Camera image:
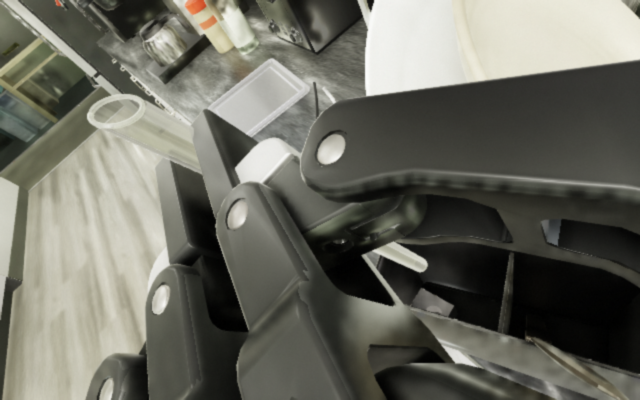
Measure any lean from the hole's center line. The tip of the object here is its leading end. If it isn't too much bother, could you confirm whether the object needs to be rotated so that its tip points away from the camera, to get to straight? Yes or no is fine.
No
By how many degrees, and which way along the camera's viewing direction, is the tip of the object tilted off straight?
8° away from the camera
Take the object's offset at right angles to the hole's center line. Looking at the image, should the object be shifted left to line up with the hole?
Yes
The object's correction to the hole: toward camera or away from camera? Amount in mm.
Toward camera, 3.2 mm.
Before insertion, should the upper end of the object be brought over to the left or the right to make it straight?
right
